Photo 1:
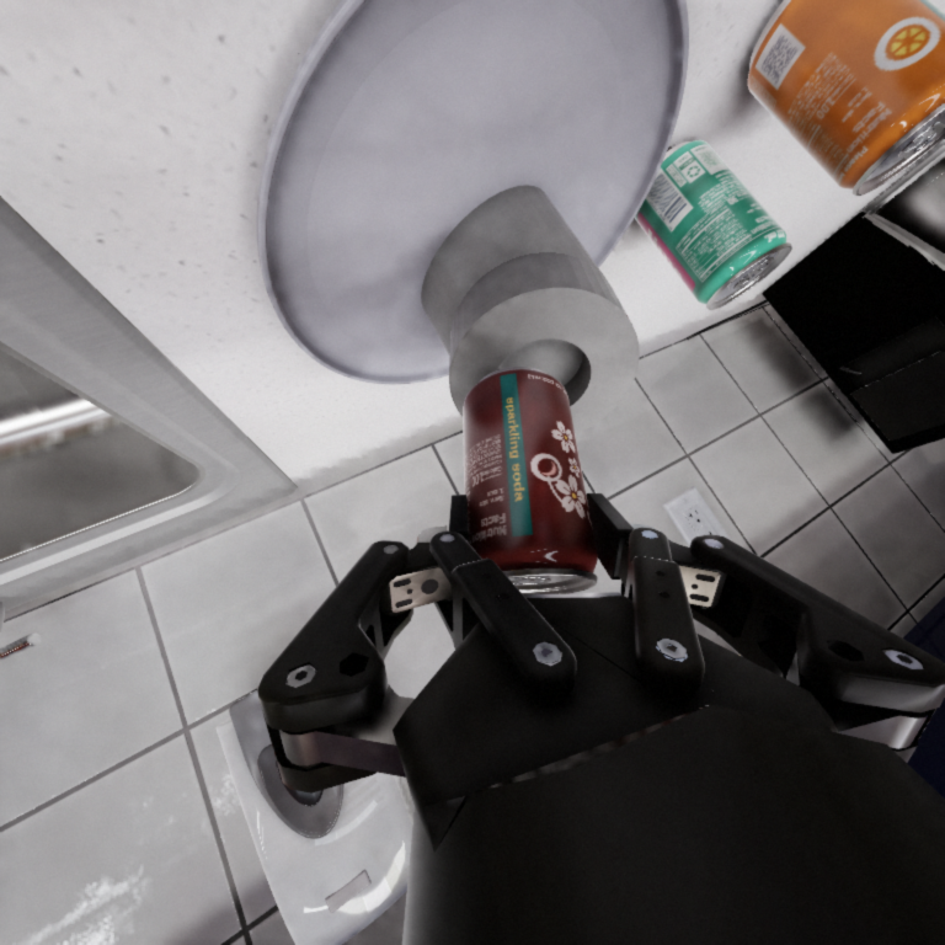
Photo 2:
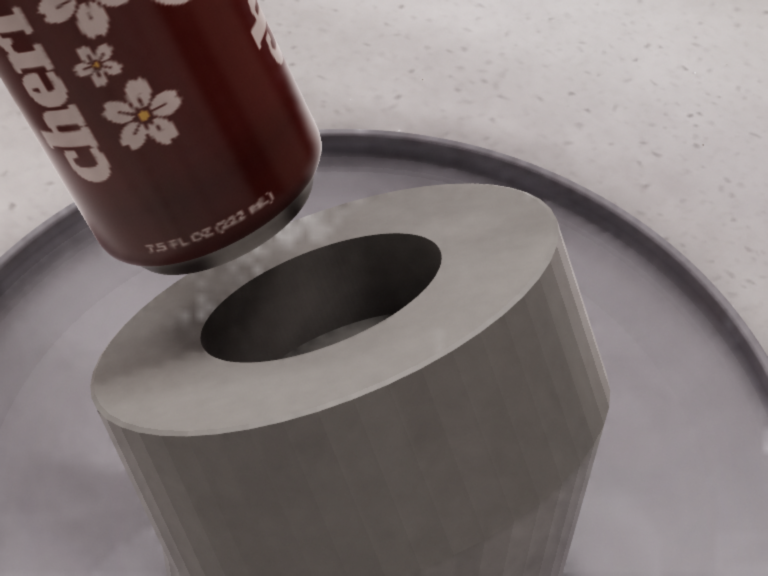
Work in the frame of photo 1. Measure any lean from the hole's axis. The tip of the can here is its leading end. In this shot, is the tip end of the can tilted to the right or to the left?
It's tilted to the right.
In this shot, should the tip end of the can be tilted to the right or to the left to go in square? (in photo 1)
It should be tilted to the left.
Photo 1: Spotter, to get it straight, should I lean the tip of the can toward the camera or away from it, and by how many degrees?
Away from the camera, 10°
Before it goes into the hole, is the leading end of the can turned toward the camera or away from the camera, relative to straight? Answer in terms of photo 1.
toward
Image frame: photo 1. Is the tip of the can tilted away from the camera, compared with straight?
No
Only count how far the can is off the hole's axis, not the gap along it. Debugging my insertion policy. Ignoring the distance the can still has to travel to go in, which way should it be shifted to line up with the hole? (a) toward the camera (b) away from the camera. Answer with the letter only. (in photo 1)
b
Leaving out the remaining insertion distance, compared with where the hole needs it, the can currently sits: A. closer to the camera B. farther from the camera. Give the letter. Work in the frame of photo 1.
A
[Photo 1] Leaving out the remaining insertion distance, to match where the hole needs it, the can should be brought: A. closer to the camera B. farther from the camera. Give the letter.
B
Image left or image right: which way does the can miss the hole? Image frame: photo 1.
Image left
